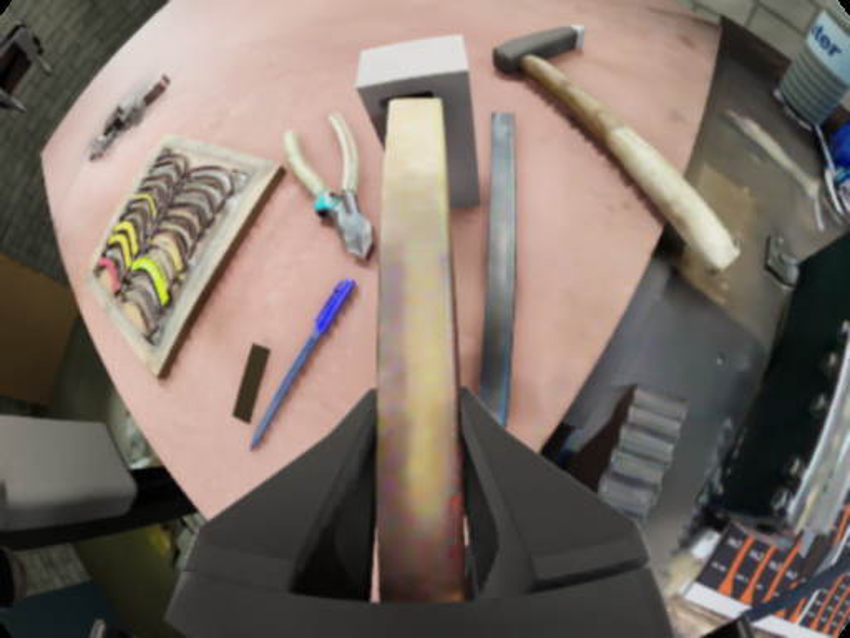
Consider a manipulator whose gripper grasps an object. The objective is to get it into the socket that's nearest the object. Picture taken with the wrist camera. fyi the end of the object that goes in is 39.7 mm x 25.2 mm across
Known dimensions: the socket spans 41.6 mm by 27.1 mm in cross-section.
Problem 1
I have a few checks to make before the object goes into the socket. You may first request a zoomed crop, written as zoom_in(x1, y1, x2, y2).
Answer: zoom_in(210, 0, 630, 420)
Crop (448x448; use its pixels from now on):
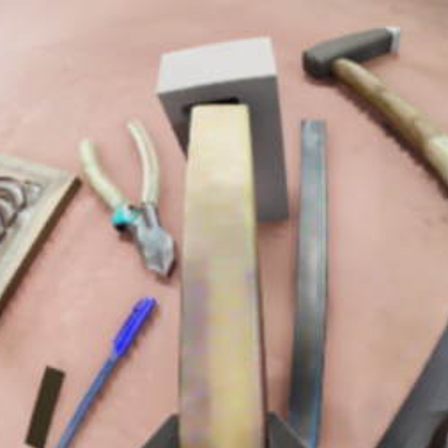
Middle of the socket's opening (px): [217, 130]
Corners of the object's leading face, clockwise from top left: [192, 104], [248, 103], [245, 164], [198, 165]
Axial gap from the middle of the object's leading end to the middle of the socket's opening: 7.7 mm
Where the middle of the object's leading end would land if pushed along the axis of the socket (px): [220, 125]
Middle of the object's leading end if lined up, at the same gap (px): [217, 141]
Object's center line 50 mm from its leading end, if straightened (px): [223, 222]

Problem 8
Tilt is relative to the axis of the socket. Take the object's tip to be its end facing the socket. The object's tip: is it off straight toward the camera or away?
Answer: Away, by 6°.

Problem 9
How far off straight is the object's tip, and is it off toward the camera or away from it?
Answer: 6°, away from the camera

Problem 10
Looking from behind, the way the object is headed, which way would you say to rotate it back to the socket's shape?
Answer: Counterclockwise.

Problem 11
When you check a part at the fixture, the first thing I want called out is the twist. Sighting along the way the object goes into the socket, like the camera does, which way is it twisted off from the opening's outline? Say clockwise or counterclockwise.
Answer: clockwise

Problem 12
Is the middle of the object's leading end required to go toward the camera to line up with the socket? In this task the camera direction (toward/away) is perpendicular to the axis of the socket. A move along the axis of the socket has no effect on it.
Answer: No

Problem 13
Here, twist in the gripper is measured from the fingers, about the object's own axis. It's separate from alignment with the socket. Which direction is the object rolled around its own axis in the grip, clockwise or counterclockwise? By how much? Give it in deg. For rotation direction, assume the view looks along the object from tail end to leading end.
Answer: 0°
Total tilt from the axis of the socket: 7°
